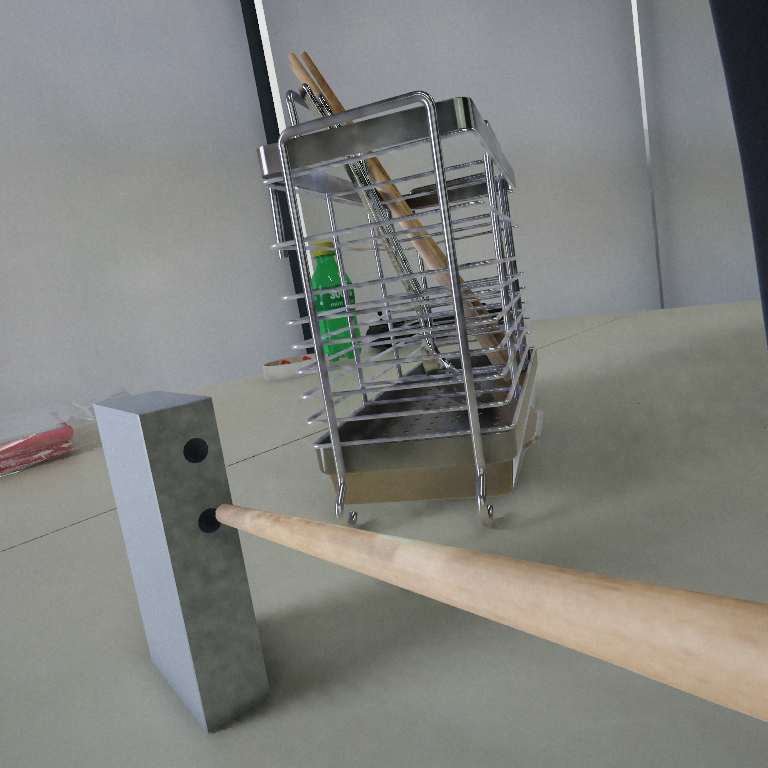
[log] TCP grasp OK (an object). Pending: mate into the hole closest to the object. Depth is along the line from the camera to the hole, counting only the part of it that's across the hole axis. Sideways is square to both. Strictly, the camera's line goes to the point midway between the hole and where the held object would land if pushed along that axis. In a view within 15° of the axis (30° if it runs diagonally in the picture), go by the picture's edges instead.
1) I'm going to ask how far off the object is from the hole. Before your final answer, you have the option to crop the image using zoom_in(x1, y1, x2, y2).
zoom_in(190, 470, 290, 570)
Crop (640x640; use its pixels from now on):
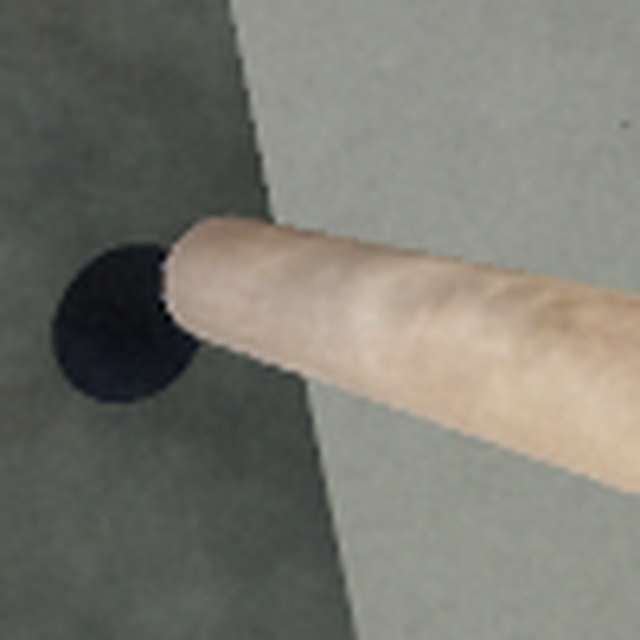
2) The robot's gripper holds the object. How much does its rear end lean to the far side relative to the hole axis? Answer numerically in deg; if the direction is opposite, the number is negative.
-4
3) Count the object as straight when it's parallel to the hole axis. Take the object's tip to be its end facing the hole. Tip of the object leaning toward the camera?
No
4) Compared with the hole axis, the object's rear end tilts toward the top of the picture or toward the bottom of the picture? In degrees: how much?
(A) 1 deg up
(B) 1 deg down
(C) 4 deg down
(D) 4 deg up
D
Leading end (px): [218, 277]
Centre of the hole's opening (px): [130, 324]
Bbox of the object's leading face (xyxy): [158, 214, 277, 339]
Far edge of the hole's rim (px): [194, 357]
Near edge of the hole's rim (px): [65, 290]
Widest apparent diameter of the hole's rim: 168 px
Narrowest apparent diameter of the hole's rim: 143 px
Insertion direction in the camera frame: [-0.61, -0.03, 0.79]
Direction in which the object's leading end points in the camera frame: [-0.59, 0.08, 0.80]
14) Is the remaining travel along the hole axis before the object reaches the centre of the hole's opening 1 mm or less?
No
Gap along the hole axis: 5.3 mm
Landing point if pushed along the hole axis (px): [159, 247]
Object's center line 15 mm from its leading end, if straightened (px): [409, 372]
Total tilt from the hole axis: 6 deg
